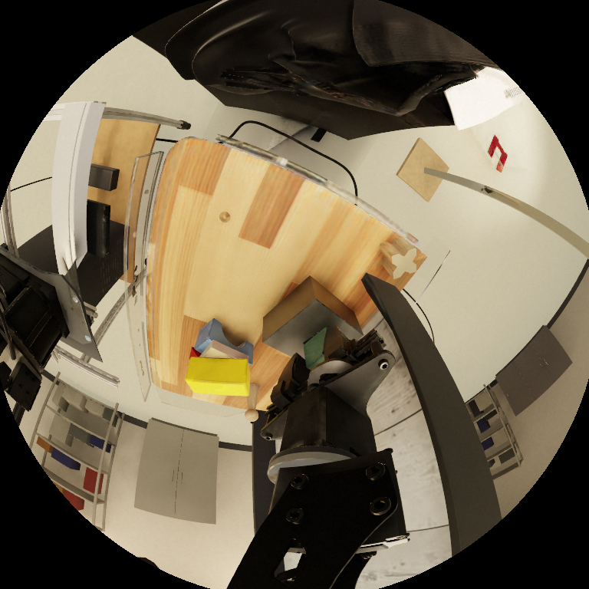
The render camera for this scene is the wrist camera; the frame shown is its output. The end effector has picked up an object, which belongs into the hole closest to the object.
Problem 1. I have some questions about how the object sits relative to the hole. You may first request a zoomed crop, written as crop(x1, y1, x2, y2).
crop(260, 280, 360, 380)
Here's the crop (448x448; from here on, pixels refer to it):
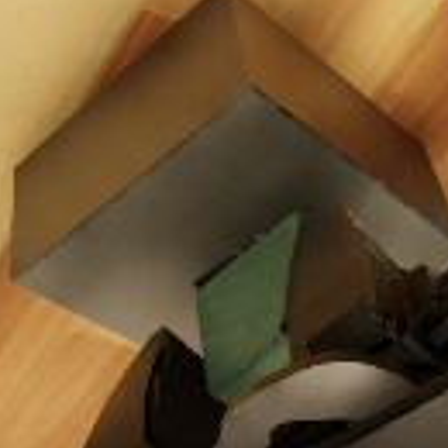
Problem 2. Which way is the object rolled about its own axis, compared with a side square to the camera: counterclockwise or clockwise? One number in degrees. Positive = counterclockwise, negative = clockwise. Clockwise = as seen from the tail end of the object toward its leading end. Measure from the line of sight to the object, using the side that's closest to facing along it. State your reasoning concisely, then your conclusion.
Across its leading end, its midline runs from (239, 326) to (346, 240)
Square to the camera, that would run from (222, 304) to (360, 264)
So it's rolled about 29° counterclockwise
Final answer: 29
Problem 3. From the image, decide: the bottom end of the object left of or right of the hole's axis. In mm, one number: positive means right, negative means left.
-0.8
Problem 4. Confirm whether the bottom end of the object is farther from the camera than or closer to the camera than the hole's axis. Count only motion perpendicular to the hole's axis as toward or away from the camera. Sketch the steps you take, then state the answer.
Leading end at (291, 285), hole at (293, 274)
Gap along the axis ≈ 6.3 mm
Pushed straight in, it lands at (286, 262)
Its miss has a component of 14.0 px closer to the camera
Scale that way ≈ 2.96 px/mm
Offset = 14.0 / 2.96 = 4.7 mm
Final answer: Closer
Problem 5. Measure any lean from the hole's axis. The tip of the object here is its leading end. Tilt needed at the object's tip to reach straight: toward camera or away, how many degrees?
Toward, 12°
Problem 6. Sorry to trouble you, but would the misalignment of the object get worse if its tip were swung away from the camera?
Yes
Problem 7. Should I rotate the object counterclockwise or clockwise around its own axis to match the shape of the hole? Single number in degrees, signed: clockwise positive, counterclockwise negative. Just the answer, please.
-1
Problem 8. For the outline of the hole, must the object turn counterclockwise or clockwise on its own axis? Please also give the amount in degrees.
Counterclockwise, 1 degree
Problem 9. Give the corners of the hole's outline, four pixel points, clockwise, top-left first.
(190, 284), (303, 203), (391, 264), (284, 335)
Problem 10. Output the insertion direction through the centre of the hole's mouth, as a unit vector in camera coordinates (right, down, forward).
[-0.08, -0.60, 0.79]
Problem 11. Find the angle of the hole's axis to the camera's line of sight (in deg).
51 degrees
